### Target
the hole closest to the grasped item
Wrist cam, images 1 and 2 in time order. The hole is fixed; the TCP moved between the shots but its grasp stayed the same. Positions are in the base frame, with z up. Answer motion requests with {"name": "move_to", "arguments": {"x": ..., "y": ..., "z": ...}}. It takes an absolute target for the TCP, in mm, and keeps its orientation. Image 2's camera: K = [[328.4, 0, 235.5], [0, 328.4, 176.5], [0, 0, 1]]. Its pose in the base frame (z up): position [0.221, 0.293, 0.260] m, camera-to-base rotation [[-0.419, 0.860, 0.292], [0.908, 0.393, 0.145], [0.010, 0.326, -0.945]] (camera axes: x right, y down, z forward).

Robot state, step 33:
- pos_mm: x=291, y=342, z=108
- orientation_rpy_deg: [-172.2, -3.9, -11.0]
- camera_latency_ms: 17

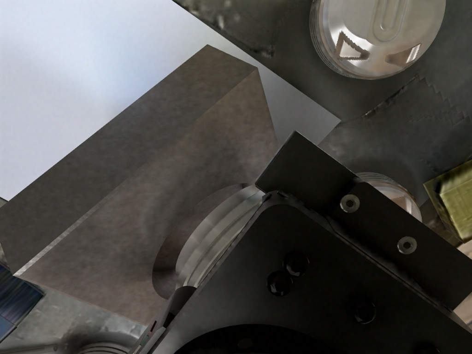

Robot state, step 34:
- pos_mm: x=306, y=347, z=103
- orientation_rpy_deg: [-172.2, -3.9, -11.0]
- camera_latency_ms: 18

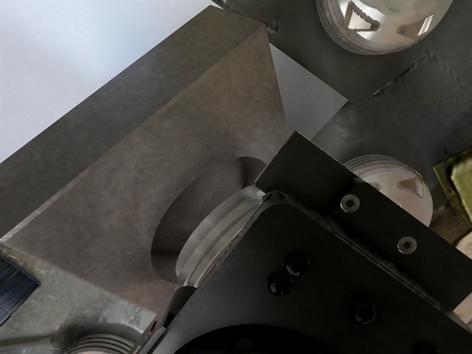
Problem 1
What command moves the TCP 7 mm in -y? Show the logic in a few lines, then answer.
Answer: Now at x=306, y=347, z=103
Move by x=0, y=-7, z=0
x: 306 + 0 = 306
y: 347 - 7 = 340
z: 103 + 0 = 103
=> {"name": "move_to", "arguments": {"x": 306, "y": 340, "z": 103}}

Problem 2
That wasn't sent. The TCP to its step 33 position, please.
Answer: {"name": "move_to", "arguments": {"x": 291, "y": 342, "z": 108}}
